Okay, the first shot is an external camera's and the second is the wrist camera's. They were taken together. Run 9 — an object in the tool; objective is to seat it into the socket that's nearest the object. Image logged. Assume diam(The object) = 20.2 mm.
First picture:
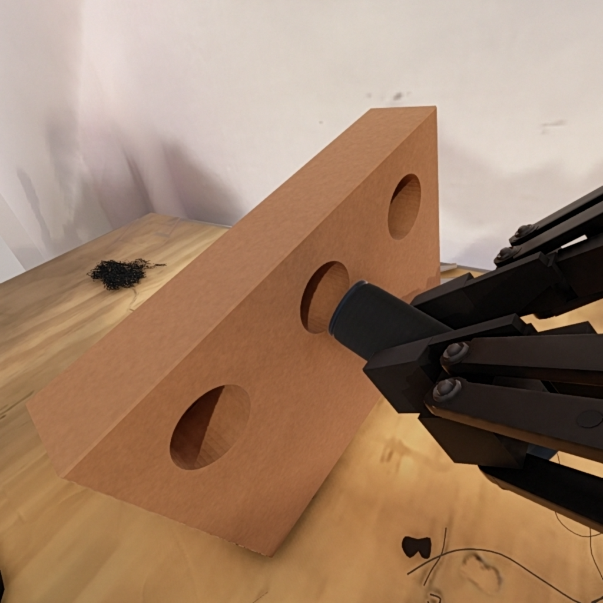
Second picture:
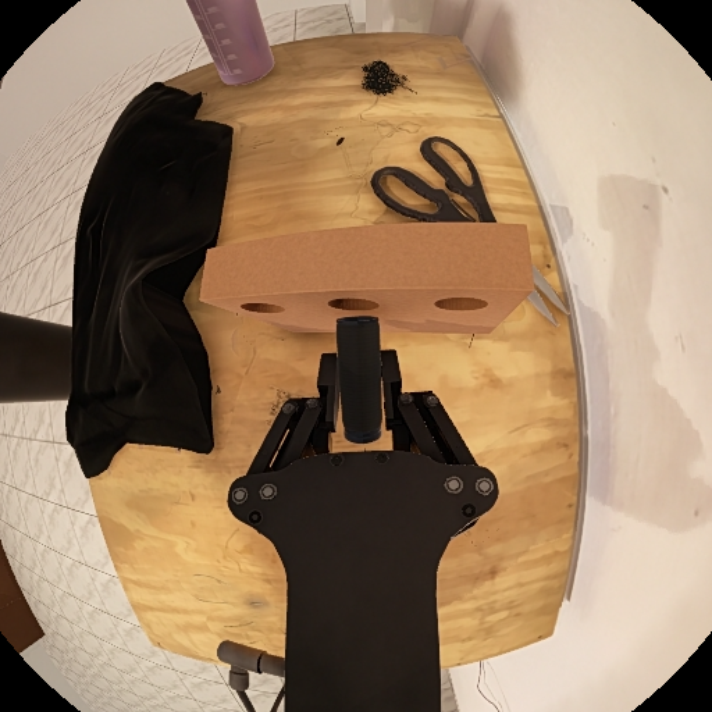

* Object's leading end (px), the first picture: [346, 307]
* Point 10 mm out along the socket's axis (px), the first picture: [353, 308]
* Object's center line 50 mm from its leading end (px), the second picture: [362, 419]
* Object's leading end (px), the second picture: [357, 318]
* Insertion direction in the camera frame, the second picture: [0.04, -1.00, 0.07]
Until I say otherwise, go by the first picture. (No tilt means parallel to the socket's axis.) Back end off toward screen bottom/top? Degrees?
Toward screen bottom, 10°
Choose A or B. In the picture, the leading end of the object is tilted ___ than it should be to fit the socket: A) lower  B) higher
B
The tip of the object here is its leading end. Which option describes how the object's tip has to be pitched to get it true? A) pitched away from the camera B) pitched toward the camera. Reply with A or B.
A
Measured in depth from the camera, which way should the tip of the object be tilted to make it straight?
Away from the camera
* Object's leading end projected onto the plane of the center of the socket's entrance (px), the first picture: [331, 301]
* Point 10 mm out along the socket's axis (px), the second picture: [352, 326]
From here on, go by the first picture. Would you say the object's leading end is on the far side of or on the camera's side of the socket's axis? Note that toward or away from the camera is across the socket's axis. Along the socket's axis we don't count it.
Far side
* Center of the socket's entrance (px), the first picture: [326, 298]
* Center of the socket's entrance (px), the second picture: [353, 304]
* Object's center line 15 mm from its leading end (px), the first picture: [389, 334]
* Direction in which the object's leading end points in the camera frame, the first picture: [-0.79, -0.51, 0.35]
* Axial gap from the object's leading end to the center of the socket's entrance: 5.8 mm
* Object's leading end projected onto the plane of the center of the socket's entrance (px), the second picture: [357, 306]
